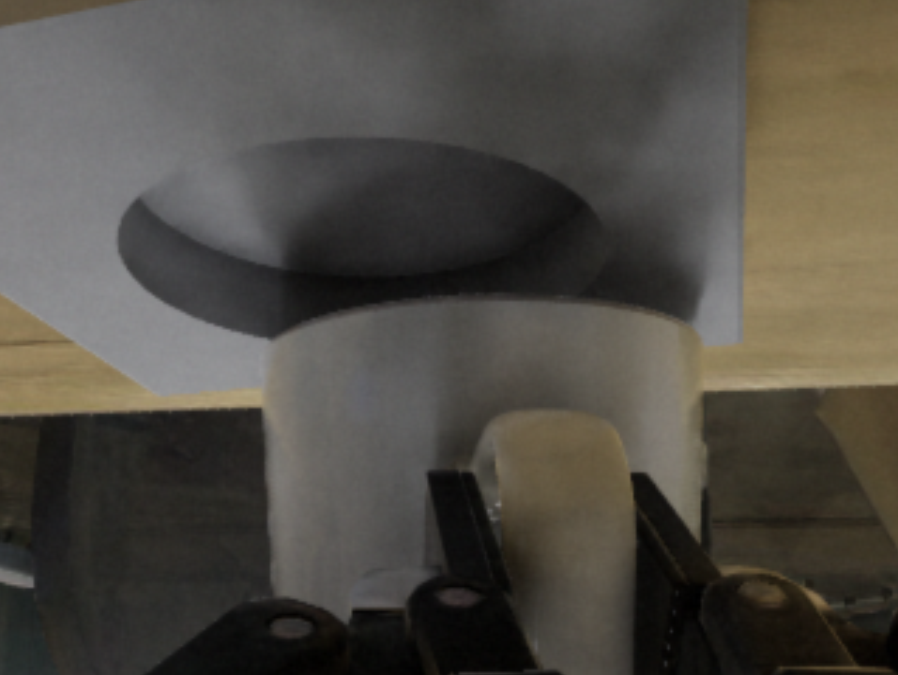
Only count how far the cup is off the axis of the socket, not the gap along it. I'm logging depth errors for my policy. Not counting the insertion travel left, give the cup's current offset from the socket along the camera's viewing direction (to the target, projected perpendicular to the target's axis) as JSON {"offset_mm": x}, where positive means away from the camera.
{"offset_mm": 23.4}
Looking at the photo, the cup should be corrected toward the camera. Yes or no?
Yes
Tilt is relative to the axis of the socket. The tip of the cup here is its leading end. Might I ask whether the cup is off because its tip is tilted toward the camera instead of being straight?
Yes
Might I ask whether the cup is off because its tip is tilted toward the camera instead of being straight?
Yes
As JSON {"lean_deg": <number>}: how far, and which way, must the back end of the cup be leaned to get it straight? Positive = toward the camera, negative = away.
{"lean_deg": 6}
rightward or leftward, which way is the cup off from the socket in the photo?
rightward
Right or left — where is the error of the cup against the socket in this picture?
Right
